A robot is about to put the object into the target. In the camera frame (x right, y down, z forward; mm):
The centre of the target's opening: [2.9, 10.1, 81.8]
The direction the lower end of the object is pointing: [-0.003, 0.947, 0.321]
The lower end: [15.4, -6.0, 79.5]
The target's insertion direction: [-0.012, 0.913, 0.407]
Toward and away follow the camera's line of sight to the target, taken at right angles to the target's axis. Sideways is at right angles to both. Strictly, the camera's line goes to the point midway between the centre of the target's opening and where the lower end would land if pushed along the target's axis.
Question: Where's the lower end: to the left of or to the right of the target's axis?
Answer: Right

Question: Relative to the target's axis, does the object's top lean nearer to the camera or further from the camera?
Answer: Further

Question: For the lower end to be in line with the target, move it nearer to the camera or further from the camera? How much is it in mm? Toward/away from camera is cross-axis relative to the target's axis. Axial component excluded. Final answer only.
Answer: Nearer, 6.1 mm

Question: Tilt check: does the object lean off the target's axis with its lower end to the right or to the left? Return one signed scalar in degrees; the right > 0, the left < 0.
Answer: 1.2
